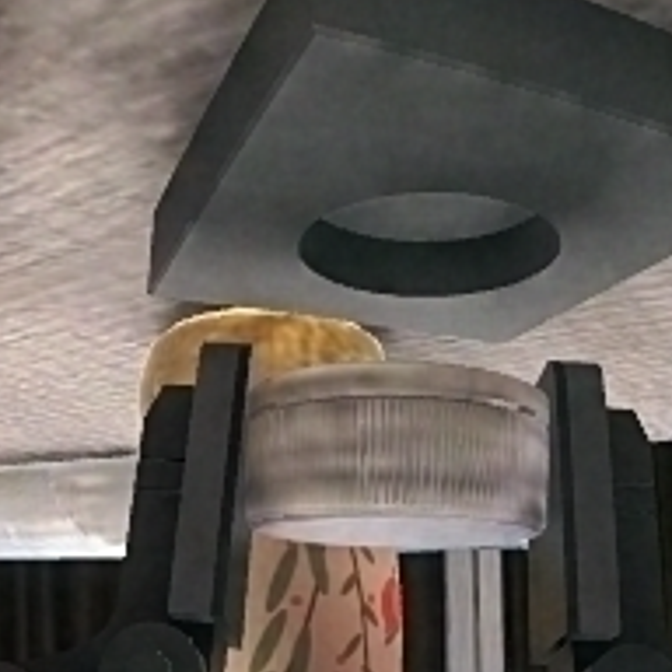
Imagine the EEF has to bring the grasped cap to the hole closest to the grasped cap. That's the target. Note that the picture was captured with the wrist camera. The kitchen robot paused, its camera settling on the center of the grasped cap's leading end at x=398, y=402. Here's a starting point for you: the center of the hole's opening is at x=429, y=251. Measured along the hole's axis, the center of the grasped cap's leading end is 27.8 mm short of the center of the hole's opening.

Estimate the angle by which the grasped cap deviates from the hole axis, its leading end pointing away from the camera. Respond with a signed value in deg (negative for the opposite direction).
0

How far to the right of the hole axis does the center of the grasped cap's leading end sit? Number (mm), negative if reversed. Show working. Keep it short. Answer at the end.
Leading end at x=398, y=402, hole at x=429, y=251
Gap along the axis ≈ 27.8 mm
Pushed straight in, it lands at x=396, y=213
Its miss has a component of 32.6 px to the left
Scale that way ≈ 6.71 px/mm
Offset = 32.6 / 6.71 = 4.9 mm
Answer: -4.9

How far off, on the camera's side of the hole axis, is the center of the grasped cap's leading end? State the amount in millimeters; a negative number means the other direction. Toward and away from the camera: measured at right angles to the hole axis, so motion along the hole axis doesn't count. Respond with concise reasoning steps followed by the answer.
Leading end at x=398, y=402, hole at x=429, y=251
Gap along the axis ≈ 27.8 mm
Pushed straight in, it lands at x=396, y=213
Its miss has a component of 38.2 px nearer to the camera
Scale that way ≈ 2.75 px/mm
Offset = 38.2 / 2.75 = 13.9 mm
Answer: +13.9

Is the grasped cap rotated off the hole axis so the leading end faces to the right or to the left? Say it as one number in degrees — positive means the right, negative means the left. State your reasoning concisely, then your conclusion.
Leading end at x=398, y=402
10 mm back along its center line: x=396, y=475
If it were straight, that would be at x=398, y=475
The difference has a component of 1.7 px to the left
At about 7.59 px/mm, that's 1.7 / 7.59 = 0.2 mm
Its tail end leans asin(0.2 / 10) = 1° that way, so its leading end points to the right
Answer: +1

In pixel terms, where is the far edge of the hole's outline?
x=428, y=297

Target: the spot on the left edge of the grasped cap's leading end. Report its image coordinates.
x=250, y=400

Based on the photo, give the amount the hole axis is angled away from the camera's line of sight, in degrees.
67

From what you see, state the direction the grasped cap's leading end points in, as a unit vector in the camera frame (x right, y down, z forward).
[0.02, -0.98, 0.18]

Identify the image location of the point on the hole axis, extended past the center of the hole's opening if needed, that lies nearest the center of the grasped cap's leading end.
x=432, y=424

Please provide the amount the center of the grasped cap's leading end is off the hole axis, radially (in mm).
14.7
